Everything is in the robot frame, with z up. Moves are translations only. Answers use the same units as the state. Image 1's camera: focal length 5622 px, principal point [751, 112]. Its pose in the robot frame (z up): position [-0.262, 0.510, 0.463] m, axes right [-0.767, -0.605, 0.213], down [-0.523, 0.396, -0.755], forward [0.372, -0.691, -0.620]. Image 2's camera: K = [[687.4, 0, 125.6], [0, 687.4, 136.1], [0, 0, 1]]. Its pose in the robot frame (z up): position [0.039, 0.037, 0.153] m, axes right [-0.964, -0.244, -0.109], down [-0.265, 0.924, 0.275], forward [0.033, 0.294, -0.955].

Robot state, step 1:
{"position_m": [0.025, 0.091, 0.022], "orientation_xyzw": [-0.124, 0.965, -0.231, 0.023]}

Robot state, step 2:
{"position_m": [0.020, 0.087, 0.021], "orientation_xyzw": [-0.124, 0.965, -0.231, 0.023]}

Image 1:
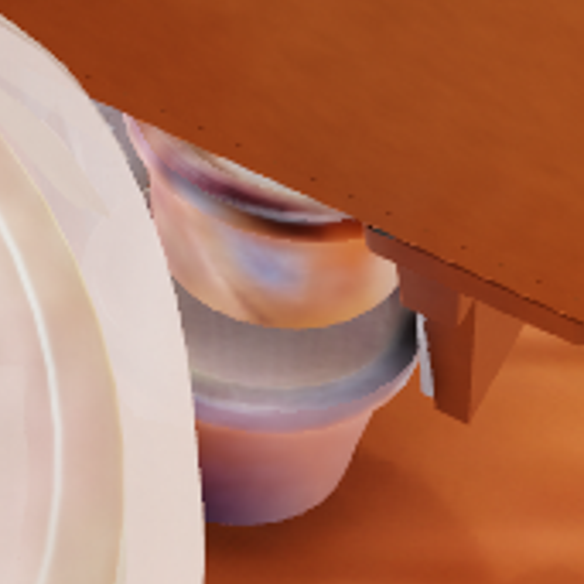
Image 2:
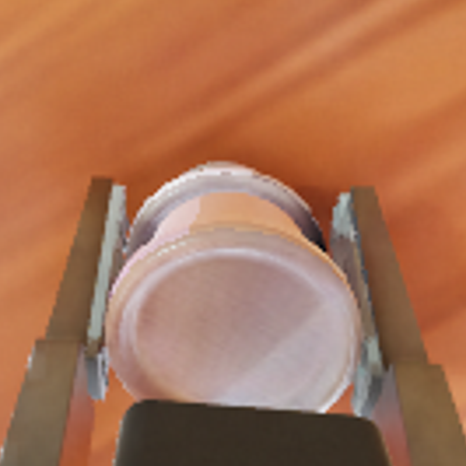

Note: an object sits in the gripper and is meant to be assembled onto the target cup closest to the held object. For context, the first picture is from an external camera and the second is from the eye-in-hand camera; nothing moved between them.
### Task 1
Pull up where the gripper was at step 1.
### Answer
[0.025, 0.091, 0.022]

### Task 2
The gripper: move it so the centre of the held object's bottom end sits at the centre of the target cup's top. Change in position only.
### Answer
[-0.001, 0.004, -0.004]
